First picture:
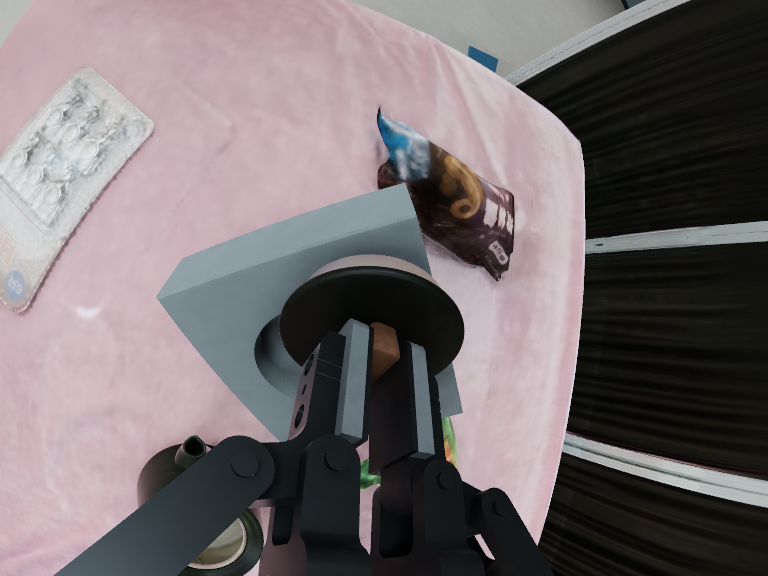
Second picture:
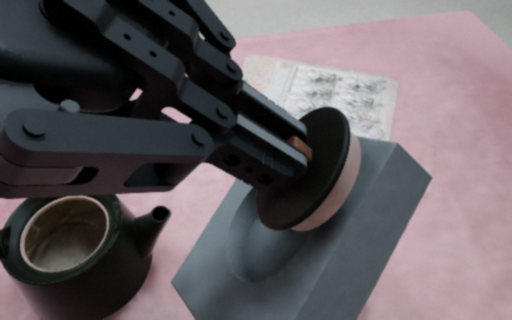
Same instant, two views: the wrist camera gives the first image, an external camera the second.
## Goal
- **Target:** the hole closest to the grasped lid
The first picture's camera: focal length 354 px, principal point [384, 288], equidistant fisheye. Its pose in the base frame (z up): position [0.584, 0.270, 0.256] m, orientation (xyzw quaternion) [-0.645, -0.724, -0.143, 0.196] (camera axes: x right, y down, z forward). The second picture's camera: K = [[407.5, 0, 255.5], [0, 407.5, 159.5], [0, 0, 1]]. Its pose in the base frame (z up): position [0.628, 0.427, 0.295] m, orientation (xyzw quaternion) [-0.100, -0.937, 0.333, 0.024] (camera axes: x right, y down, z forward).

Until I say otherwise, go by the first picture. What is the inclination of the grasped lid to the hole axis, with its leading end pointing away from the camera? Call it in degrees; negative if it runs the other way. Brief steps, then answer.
Leading end at [372, 312]
10 mm back along its center line: [371, 334]
If it were straight, that would be at [373, 331]
The difference has a component of 2.6 px further from the camera
At about 2.22 px/mm, that's 2.6 / 2.22 = 1.2 mm
Its back end leans asin(1.2 / 10) = 7° that way, so its leading end points nearer to the camera
=> -7
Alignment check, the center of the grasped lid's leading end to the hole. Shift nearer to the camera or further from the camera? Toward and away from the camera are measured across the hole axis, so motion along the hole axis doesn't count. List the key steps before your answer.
The first picture: leading end at [372, 312], hole at [329, 363]
The second picture: leading end at [319, 179], hole at [268, 219]
Let g be the gap along the axis, d the offset away from the first picture's camera, and s the offset to the right in the first picture
s ≈ 16.3 mm
In the first picture it looks -18.7 mm out along the axis: 0.75 g + 0.66 d - 0.05 s = -18.7
In the second picture it looks -27.8 mm across the axis (down is positive): 0.95 d + 0.32 s = -27.8
Solving: g = 6.7 mm, d = -34.8 mm
=> further
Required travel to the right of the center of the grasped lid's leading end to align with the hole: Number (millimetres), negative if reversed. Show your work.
Leading end at [372, 312], hole at [329, 363]
Gap along the axis ≈ 7.0 mm
Pushed straight in, it lands at [371, 299]
Its miss has a component of 41.2 px to the right
Scale that way ≈ 2.54 px/mm
Offset = 41.2 / 2.54 = 16.2 mm
=> -16.2
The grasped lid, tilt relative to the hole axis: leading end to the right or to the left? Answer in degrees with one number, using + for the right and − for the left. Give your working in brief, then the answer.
Leading end at [372, 312]
10 mm back along its center line: [371, 334]
If it were straight, that would be at [373, 331]
The difference has a component of 2.2 px to the left
At about 3.04 px/mm, that's 2.2 / 3.04 = 0.7 mm
Its back end leans asin(0.7 / 10) = 4° that way, so its leading end points to the right
=> 4
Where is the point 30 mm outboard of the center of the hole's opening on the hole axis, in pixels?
[326, 422]
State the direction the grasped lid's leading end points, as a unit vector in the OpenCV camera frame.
[0.02, -0.68, 0.74]
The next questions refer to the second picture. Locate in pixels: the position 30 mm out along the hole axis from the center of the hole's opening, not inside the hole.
[225, 191]
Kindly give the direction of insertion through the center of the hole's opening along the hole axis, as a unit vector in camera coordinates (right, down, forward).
[0.71, 0.52, 0.48]
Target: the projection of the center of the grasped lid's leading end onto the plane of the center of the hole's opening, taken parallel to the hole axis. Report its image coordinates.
[328, 186]
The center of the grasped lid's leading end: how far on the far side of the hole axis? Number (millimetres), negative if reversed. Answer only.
-24.2
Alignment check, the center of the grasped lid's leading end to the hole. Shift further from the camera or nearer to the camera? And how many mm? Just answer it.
24.2 mm further
